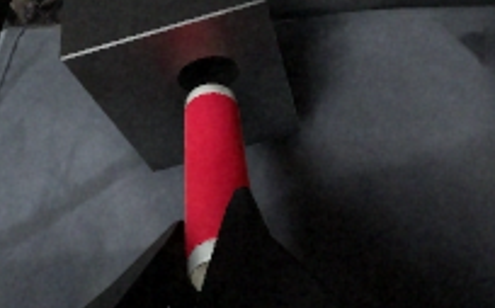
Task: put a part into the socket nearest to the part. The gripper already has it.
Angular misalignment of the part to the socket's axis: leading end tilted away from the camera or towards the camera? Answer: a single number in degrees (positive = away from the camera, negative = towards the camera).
17
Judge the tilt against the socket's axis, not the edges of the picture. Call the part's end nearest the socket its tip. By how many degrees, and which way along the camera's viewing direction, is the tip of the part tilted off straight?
17° away from the camera
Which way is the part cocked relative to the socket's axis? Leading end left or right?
right
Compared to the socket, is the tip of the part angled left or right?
Right.
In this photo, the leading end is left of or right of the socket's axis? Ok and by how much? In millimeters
1 mm left
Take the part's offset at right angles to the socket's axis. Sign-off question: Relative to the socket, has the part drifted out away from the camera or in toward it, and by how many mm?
Out away from the camera, 8 mm
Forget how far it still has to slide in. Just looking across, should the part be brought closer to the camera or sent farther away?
closer
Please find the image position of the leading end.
(211, 102)
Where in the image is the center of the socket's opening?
(208, 75)
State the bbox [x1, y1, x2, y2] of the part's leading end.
[185, 83, 236, 121]
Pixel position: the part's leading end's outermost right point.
(236, 99)
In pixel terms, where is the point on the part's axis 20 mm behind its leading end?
(214, 150)
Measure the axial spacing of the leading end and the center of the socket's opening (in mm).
5
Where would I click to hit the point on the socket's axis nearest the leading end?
(211, 88)
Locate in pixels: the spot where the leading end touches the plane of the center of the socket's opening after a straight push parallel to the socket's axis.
(208, 89)
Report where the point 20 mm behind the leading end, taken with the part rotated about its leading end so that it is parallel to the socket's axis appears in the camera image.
(221, 160)
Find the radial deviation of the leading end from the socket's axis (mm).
8
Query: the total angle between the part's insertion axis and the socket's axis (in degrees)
17
